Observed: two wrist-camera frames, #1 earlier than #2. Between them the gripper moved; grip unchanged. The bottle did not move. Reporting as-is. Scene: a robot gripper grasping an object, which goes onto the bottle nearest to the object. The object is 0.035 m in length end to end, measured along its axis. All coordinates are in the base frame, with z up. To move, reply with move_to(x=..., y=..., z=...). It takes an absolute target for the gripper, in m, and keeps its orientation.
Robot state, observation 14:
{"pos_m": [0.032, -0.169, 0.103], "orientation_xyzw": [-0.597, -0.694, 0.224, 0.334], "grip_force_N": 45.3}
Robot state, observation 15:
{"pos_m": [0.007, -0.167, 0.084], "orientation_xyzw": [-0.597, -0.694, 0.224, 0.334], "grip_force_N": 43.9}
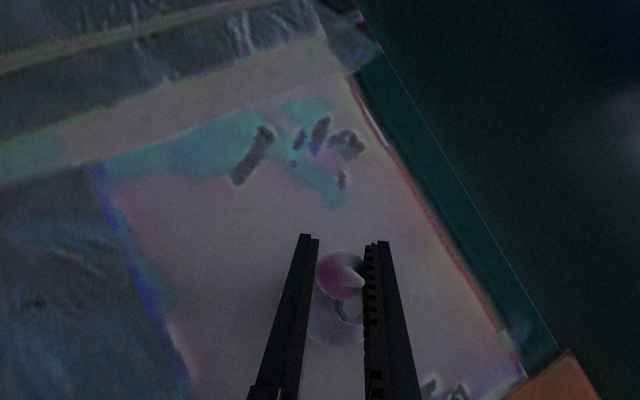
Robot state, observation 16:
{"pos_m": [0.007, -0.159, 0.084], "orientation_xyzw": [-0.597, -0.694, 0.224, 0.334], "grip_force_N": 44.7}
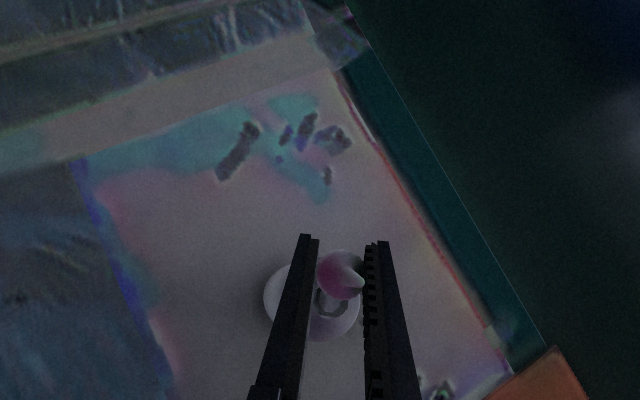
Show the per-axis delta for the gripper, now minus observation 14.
[-0.025, 0.010, -0.019]

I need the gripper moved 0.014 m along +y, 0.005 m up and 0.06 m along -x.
move_to(x=-0.053, y=-0.145, z=0.089)
